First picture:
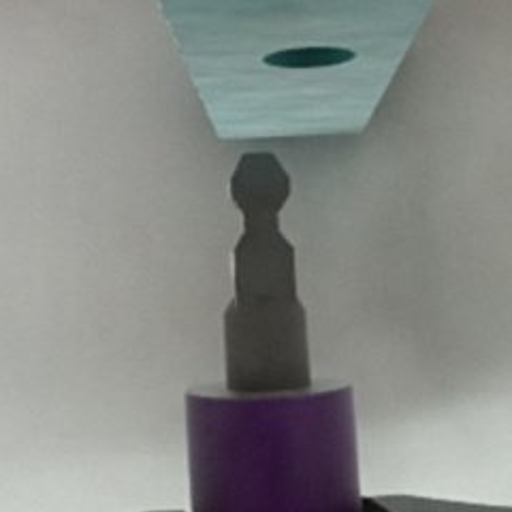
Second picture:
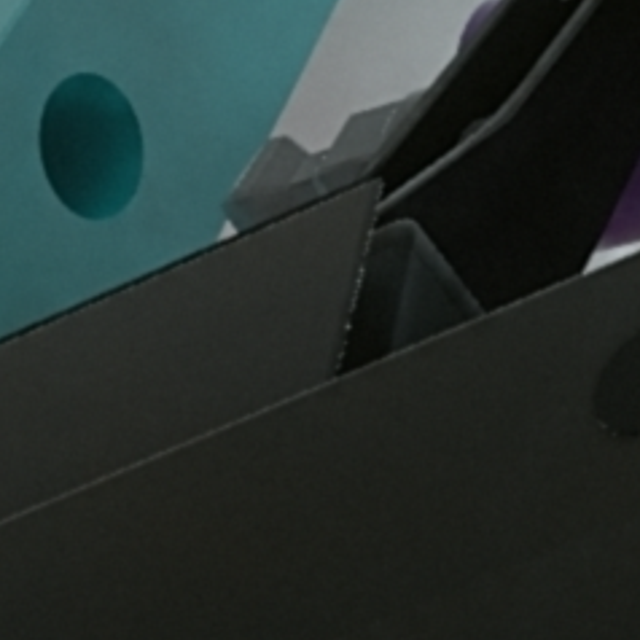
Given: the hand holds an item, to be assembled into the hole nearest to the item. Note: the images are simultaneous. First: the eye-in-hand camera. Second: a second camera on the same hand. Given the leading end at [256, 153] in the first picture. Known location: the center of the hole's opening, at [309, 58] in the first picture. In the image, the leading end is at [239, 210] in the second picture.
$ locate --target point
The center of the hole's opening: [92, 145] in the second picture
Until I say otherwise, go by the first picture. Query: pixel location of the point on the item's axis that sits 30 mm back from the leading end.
[271, 432]
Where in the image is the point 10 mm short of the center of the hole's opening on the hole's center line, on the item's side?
[314, 145]
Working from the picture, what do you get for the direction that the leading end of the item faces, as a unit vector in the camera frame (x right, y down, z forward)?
[-0.05, -0.97, 0.23]
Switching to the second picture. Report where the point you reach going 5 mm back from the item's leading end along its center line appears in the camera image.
[295, 194]
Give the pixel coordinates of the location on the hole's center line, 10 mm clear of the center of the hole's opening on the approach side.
[198, 113]
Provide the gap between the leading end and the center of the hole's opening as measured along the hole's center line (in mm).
11 mm
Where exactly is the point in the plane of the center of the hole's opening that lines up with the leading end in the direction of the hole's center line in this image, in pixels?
[120, 244]
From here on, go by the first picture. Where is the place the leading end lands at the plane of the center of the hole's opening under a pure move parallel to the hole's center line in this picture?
[252, 53]
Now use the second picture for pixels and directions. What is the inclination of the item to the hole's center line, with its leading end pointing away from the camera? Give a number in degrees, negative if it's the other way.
0
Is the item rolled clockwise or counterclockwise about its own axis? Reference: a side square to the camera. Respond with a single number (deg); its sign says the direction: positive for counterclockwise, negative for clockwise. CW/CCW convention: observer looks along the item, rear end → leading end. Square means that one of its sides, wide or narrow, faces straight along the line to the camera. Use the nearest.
+31
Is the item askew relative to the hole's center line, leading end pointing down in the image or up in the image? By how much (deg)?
0°
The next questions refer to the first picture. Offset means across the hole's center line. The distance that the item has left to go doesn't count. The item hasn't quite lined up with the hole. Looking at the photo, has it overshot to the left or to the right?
It has overshot to the left.
